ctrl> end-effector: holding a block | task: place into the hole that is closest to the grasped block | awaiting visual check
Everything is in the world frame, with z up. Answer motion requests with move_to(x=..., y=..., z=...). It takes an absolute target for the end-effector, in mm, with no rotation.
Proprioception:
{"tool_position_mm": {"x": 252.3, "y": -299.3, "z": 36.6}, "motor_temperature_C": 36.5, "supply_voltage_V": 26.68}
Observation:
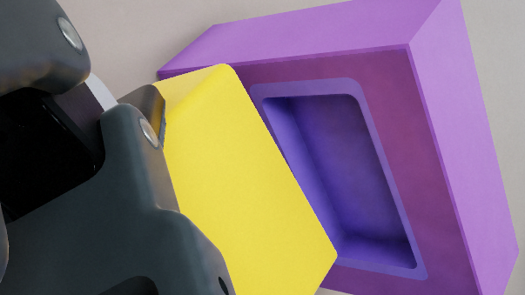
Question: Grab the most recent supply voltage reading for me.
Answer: 26.68 V
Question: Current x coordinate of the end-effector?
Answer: 252.3 mm
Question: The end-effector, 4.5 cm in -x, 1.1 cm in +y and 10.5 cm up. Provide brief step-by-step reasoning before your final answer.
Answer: Now at {"x": 252.3, "y": -299.3, "z": 36.6}
Move by {"x": -45.0, "y": 11.0, "z": 105.0}
x: 252.3 - 45.0 = 207.3
y: -299.3 + 11.0 = -288.3
z: 36.6 + 105.0 = 141.6
So: move_to(x=207.3, y=-288.3, z=141.6)
